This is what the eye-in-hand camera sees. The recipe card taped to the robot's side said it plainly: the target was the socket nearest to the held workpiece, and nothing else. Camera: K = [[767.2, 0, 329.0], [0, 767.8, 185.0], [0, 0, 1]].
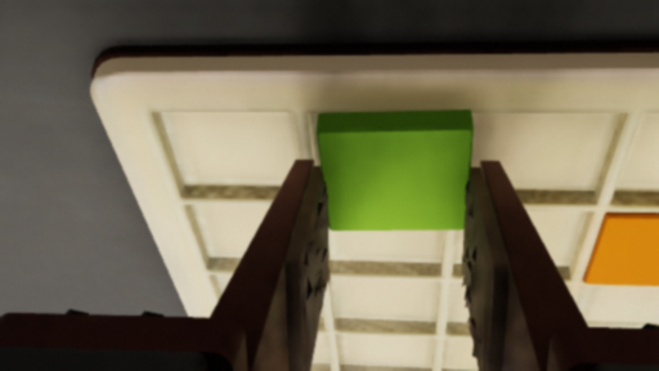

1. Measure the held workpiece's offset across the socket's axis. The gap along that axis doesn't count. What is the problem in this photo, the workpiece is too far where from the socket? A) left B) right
B
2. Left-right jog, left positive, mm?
2.7 mm
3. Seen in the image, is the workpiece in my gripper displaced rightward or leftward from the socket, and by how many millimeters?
Rightward, 2.7 mm
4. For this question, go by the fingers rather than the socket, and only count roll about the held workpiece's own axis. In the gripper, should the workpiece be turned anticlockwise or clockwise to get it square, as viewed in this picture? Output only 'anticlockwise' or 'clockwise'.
clockwise
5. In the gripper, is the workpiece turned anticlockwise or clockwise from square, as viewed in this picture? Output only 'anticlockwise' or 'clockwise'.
anticlockwise
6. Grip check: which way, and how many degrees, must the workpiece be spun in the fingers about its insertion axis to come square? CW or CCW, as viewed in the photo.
CW 2°
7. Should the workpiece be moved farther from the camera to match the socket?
Yes
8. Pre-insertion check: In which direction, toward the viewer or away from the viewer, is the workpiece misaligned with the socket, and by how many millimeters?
Toward the viewer, 4.6 mm
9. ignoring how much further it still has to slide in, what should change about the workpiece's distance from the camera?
make it farther
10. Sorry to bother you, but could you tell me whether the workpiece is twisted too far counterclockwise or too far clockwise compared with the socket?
Counterclockwise
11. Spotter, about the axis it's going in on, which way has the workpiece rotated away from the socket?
Counterclockwise
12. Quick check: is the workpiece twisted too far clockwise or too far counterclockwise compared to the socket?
counterclockwise
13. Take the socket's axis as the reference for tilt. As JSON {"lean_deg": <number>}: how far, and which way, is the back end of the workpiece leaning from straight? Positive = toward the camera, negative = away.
{"lean_deg": 6}
